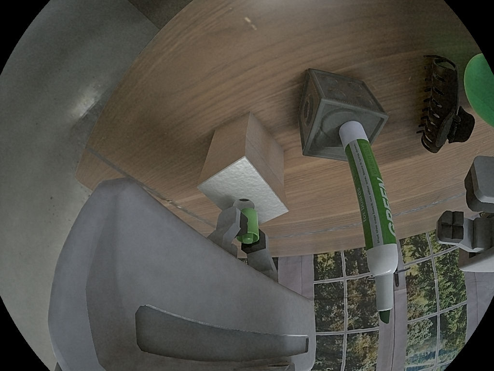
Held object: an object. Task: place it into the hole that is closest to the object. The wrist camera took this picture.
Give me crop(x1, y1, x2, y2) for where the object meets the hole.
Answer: crop(210, 180, 310, 280)
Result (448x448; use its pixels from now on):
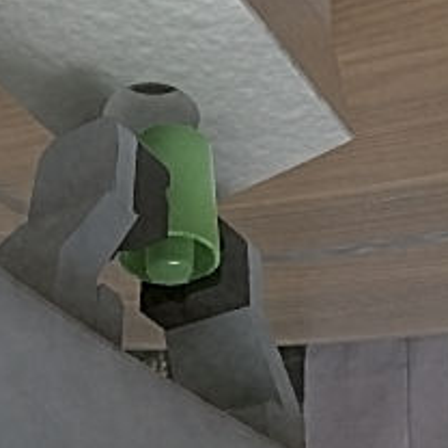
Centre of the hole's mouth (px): (151, 118)
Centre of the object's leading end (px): (170, 150)
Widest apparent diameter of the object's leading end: 83 px
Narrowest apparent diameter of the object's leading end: 52 px
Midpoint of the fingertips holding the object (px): (156, 191)
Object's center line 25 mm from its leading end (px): (169, 263)
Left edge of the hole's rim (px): (102, 117)
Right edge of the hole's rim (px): (199, 119)
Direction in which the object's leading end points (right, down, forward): [0.01, -0.67, 0.74]
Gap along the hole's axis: 4 mm
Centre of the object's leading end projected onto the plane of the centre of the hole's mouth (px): (170, 135)
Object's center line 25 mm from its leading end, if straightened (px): (169, 258)
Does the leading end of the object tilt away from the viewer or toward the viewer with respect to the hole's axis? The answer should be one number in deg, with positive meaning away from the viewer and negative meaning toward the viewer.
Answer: -4
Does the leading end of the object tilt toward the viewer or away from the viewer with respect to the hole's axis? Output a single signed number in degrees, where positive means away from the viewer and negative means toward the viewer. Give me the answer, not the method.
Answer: -4
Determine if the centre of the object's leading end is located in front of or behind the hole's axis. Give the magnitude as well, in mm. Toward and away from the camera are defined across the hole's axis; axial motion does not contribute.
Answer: Behind, 4 mm
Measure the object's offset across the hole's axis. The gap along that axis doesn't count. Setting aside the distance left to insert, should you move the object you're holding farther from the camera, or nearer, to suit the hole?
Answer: Nearer
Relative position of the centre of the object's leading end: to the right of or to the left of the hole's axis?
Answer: Right
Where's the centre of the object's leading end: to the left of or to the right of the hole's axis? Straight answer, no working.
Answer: Right
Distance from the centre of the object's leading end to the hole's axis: 6 mm
